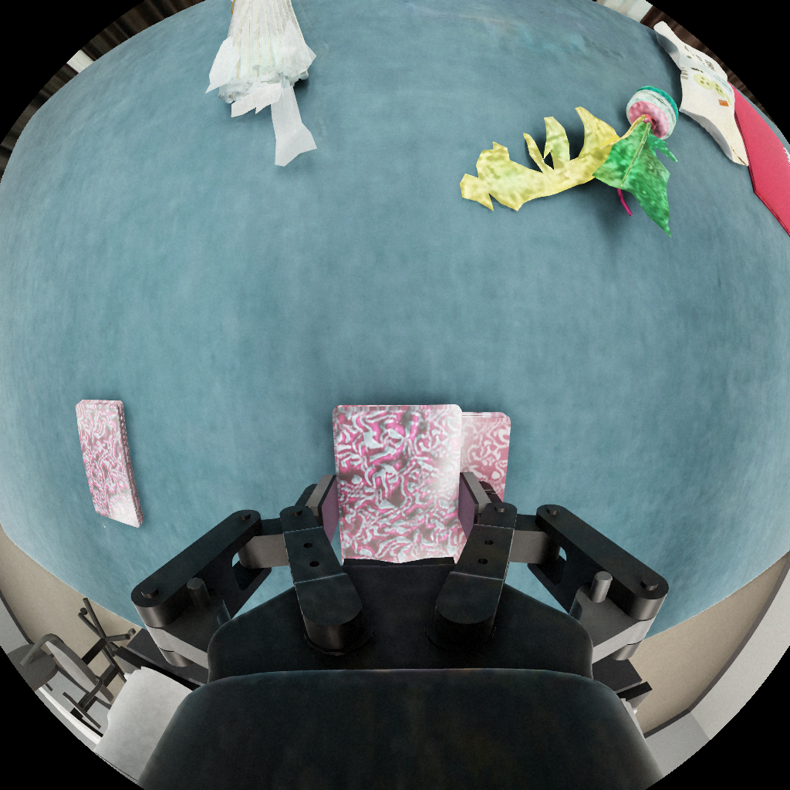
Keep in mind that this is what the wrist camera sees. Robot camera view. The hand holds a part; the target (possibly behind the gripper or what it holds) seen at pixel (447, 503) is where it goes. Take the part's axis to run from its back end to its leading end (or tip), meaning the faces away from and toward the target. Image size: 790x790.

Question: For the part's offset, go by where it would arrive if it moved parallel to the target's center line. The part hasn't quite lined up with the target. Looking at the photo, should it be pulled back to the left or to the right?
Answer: It should be pulled back to the right.
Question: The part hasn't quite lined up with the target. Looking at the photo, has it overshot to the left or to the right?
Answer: It has overshot to the left.
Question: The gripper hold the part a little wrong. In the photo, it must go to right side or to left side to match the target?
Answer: Right side
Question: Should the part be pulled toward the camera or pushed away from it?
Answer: pushed
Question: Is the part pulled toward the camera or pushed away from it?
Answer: pulled
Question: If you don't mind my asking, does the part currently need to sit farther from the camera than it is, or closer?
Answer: farther
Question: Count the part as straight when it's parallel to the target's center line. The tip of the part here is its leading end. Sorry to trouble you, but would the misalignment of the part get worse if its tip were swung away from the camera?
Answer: Yes
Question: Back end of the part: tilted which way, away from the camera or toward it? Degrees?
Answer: Toward the camera, 1.6°
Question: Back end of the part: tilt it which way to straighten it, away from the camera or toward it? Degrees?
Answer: Away from the camera, 1.6°
